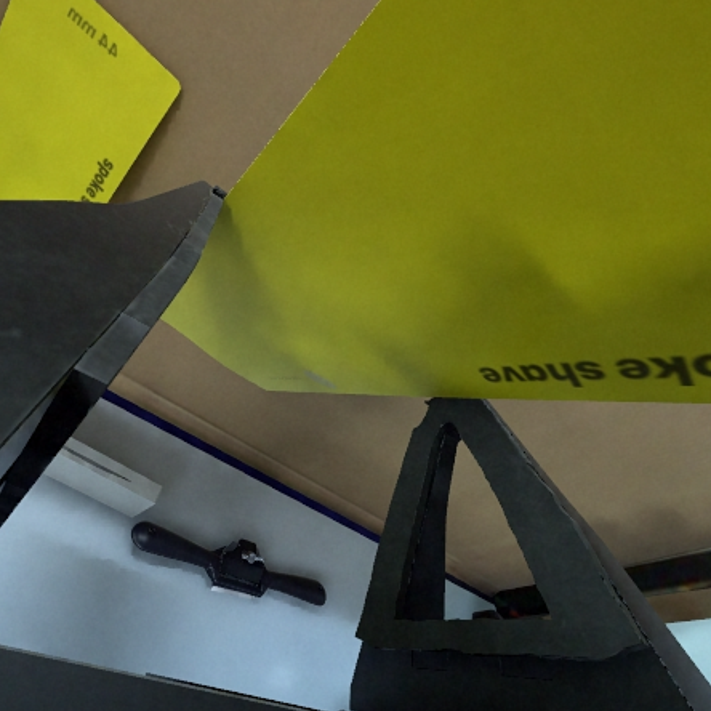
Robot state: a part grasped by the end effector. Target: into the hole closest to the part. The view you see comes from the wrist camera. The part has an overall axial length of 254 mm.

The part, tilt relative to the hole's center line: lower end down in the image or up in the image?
up
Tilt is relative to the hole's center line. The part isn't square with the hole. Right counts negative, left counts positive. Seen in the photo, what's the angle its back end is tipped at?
7°
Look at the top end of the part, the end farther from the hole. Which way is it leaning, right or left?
Left
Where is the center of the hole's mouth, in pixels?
x=83, y=458
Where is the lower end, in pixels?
x=207, y=351
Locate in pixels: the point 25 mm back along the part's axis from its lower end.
x=222, y=348
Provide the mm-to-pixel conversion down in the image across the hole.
1.4
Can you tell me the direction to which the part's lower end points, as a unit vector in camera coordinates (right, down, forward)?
[-0.48, 0.05, 0.87]
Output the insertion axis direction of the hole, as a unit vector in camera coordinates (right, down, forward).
[-0.68, 0.47, 0.56]
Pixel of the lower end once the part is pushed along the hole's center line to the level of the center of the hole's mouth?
x=85, y=460
